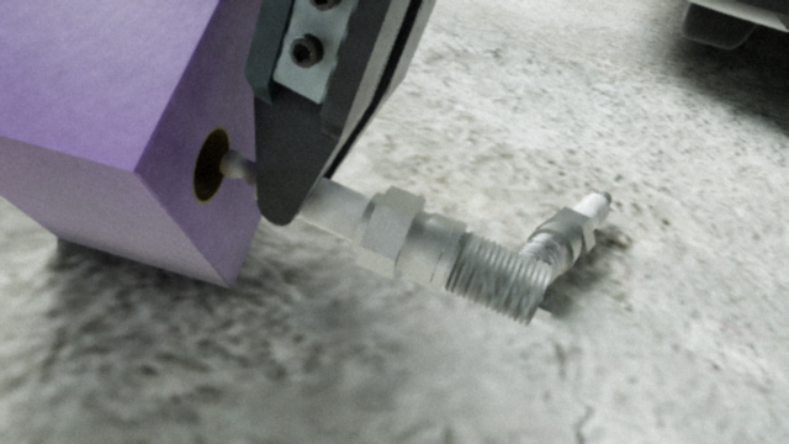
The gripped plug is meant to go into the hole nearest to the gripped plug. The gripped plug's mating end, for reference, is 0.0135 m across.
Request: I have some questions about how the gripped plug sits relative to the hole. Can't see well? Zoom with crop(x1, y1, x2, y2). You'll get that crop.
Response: crop(100, 0, 420, 320)
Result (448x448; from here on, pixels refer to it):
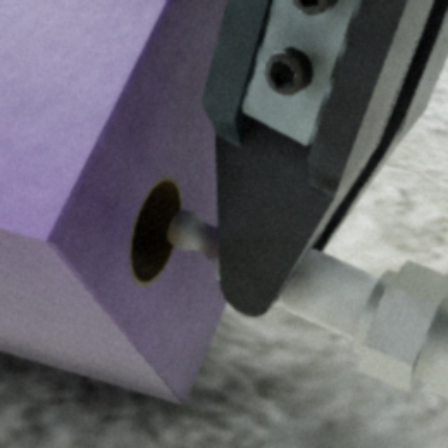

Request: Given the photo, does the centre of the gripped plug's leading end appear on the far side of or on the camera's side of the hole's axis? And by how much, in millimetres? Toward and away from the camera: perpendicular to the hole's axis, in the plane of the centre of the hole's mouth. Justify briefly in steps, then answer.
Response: Leading end at x=177, y=226, hole at x=157, y=231
Gap along the axis ≈ 1.4 mm
Pushed straight in, it lands at x=168, y=224
Its miss has a component of 9.3 px away from the camera
Scale that way ≈ 2.55 px/mm
Offset = 9.3 / 2.55 = 3.6 mm
Answer: Far side, 3.6 mm

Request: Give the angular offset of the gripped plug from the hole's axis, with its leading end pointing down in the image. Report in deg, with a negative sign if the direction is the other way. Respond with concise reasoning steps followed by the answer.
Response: Leading end at x=177, y=226
30 mm back along its center line: x=348, y=300
If it were straight, that would be at x=358, y=275
The difference has a component of 26.0 px down in the image
At about 6.54 px/mm, that's 26.0 / 6.54 = 4.0 mm
Its back end leans asin(4.0 / 30) = 8° that way, so its leading end points up in the image
Answer: -8

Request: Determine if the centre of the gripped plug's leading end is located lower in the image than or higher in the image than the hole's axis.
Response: Higher

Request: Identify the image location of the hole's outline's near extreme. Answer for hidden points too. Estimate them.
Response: x=135, y=226

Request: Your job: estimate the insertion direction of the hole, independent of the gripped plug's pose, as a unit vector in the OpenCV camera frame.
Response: [-0.96, -0.26, 0.11]

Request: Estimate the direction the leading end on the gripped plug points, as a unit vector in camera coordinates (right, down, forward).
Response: [-0.91, -0.39, 0.14]
